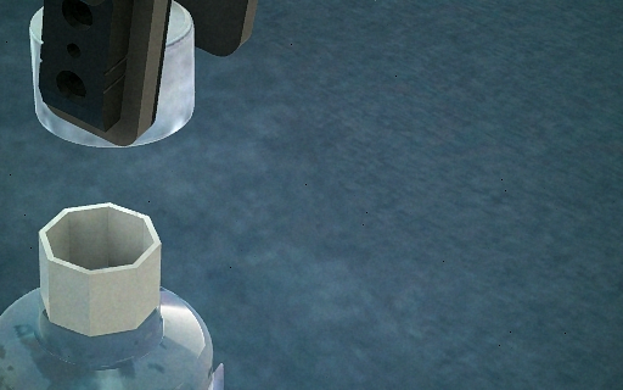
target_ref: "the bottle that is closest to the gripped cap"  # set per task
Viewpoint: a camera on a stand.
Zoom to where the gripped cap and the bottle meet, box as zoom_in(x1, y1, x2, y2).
zoom_in(0, 40, 340, 380)
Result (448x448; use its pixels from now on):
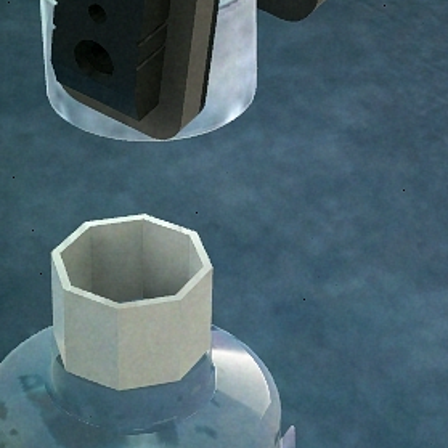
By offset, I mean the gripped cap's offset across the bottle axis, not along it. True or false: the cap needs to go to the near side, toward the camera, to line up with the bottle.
False
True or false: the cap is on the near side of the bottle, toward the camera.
True
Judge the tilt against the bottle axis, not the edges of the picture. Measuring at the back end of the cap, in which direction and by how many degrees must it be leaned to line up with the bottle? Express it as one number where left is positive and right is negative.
-3°
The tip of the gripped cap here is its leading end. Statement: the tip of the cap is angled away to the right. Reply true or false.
true
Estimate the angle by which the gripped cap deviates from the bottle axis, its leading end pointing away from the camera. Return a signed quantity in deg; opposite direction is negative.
-4
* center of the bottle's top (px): (132, 258)
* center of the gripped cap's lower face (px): (152, 94)
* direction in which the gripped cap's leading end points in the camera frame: [-0.04, 0.85, 0.52]
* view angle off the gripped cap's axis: 62°
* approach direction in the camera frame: [-0.09, 0.82, 0.57]
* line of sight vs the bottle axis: 53°
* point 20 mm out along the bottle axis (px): (133, 161)
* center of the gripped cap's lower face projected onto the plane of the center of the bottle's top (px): (150, 264)
